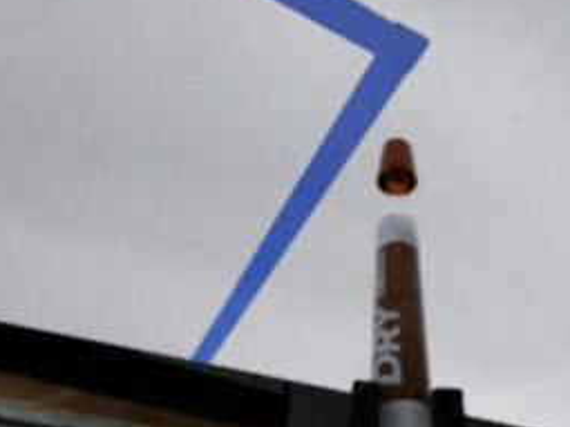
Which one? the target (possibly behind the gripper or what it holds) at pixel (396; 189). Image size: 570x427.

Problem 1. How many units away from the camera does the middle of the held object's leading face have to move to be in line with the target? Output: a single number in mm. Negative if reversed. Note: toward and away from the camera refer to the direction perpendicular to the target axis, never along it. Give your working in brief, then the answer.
Leading end at [397, 230], target at [396, 189]
Gap along the axis ≈ 24.1 mm
Pushed straight on, it lands at [397, 189]
Its miss has a component of 0.1 px toward the camera
Scale that way ≈ 1.59 px/mm
Offset = 0.1 / 1.59 = 0.1 mm
Final answer: 0.1
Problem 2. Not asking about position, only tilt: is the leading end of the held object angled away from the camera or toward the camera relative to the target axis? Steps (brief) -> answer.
Leading end at [397, 230]
50 mm back along its center line: [399, 326]
If it were straight, that would be at [396, 342]
The difference has a component of 13.5 px toward the camera
At about 1.44 px/mm, that's 13.5 / 1.44 = 9.4 mm
Its tail end leans asin(9.4 / 50) = 11° that way, so its leading end points away from the camera
Final answer: Away
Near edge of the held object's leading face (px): [397, 213]
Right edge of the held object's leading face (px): [418, 230]
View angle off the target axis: 44°
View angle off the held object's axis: 39°
